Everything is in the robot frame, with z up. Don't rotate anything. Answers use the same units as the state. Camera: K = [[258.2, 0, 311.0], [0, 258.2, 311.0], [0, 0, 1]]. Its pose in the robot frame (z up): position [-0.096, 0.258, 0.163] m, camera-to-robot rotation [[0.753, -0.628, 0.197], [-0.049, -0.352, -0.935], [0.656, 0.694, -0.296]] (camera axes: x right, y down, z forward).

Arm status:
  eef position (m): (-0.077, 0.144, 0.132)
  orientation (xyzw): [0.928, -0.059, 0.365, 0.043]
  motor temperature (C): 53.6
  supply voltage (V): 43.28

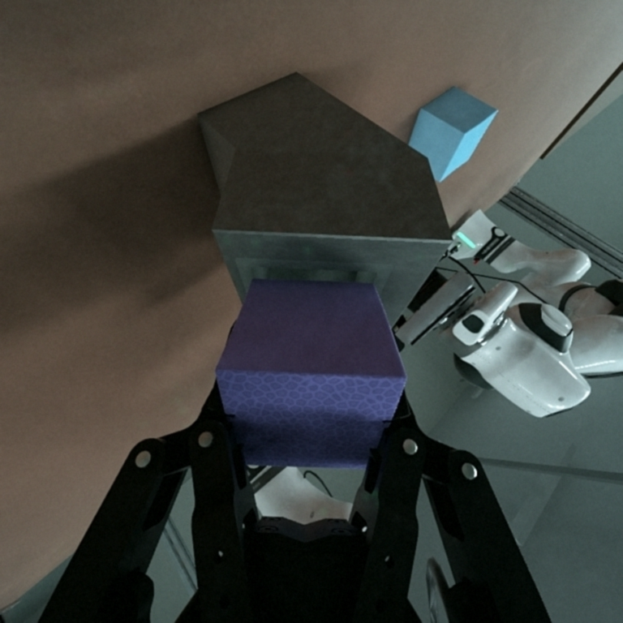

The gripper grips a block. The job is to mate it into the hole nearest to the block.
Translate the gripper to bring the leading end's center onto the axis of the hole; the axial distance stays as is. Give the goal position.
(-0.077, 0.144, 0.132)
